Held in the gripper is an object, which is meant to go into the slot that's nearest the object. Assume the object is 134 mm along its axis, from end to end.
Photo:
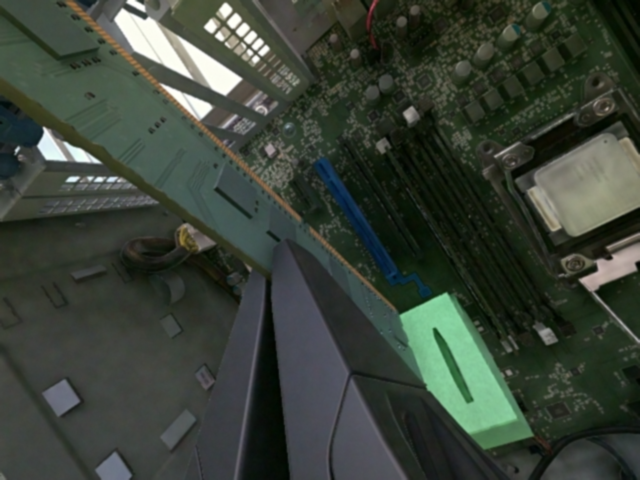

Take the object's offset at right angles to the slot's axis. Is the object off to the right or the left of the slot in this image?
The left
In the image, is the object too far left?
Yes
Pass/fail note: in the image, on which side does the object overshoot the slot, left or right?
Left
